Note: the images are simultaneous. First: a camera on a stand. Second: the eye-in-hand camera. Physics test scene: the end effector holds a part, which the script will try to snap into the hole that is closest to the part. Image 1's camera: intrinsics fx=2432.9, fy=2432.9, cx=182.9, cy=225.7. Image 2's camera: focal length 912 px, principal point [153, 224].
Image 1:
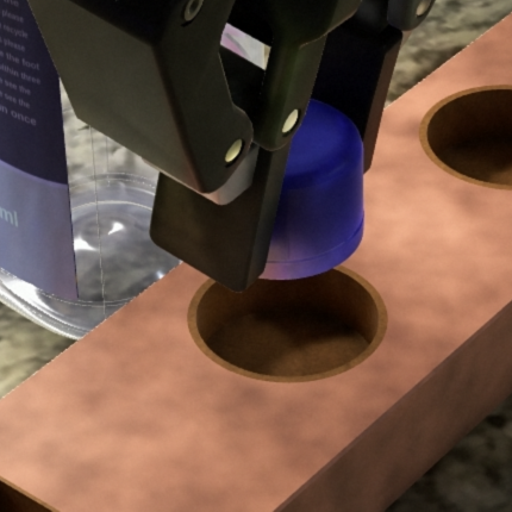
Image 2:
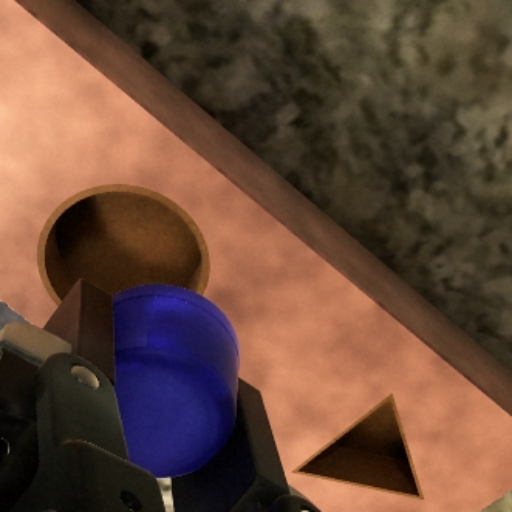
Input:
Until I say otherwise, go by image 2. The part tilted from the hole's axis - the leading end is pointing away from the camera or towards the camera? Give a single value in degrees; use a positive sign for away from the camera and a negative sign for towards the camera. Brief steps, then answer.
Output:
If it were straight, the part would be seen about 35° from end-on
It's seen about 35° from end-on
Its back end leans 35 - 35 = 0°
Answer: 0
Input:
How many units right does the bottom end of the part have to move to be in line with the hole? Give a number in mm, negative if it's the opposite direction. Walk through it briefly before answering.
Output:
Leading end at [161, 350], hole at [122, 263]
Gap along the axis ≈ 30.8 mm
Pushed straight in, it lands at [173, 273]
Its miss has a component of 51.7 px right
Scale that way ≈ 4.4 px/mm
Offset = 51.7 / 4.4 = 11.8 mm
Answer: -11.8
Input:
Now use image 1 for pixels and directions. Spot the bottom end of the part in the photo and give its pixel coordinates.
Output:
[280, 229]
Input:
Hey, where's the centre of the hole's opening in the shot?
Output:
[287, 316]
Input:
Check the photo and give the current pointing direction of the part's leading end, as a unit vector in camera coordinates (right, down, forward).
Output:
[0.03, 0.80, 0.61]
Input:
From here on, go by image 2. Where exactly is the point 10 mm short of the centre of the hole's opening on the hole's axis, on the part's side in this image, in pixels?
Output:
[116, 286]
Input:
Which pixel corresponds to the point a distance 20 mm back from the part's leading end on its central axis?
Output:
[150, 415]
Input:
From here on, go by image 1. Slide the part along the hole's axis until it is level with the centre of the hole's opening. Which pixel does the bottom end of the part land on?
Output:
[279, 355]
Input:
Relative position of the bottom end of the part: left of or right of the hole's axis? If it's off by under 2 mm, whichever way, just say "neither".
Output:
neither
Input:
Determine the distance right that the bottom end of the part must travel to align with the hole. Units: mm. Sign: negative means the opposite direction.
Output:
1.4
